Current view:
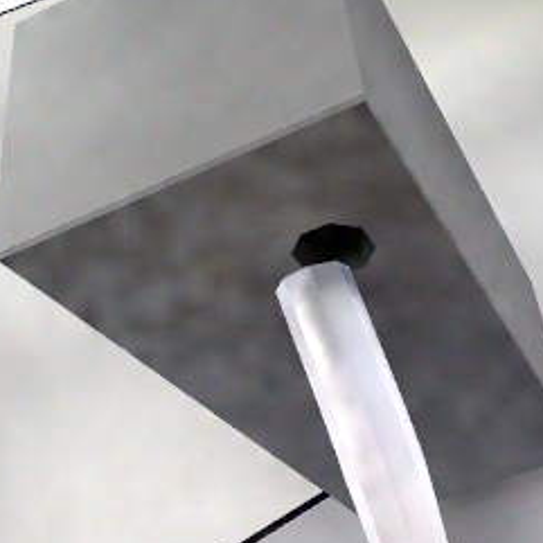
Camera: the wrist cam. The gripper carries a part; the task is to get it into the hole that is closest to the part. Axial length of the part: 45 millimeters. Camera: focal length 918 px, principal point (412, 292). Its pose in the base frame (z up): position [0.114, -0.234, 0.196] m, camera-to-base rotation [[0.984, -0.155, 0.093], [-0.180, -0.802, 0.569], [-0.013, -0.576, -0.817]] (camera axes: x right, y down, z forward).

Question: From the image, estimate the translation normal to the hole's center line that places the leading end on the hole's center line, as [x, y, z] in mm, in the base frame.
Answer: [2.8, 0.0, 0.0]
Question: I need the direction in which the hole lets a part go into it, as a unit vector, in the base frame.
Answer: [0.00, 1.00, 0.00]
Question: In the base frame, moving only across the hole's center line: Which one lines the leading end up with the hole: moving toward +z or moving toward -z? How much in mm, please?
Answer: 0.0 mm
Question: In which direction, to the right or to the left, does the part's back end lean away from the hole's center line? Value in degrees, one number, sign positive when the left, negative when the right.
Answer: -10.5
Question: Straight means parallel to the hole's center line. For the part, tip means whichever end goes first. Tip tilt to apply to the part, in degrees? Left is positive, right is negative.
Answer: -10.5°
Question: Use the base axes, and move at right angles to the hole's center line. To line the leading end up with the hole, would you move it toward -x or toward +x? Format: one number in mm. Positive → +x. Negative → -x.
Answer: 2.8
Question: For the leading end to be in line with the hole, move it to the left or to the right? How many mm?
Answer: 2.8 mm right
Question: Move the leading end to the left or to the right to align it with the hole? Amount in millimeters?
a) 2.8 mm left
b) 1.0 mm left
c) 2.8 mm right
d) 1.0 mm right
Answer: c
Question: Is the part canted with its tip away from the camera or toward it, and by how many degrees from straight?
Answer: Tip toward the camera, 16.9°
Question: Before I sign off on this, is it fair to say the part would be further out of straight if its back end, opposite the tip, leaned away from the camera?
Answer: Yes
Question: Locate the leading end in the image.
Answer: (312, 278)
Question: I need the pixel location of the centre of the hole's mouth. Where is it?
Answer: (333, 251)
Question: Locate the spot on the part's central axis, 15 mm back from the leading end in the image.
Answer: (358, 404)
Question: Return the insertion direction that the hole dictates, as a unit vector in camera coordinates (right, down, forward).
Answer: [-0.18, -0.80, 0.57]
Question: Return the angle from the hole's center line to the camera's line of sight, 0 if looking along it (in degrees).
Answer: 51.8
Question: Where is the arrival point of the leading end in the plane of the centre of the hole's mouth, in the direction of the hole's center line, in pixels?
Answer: (309, 254)
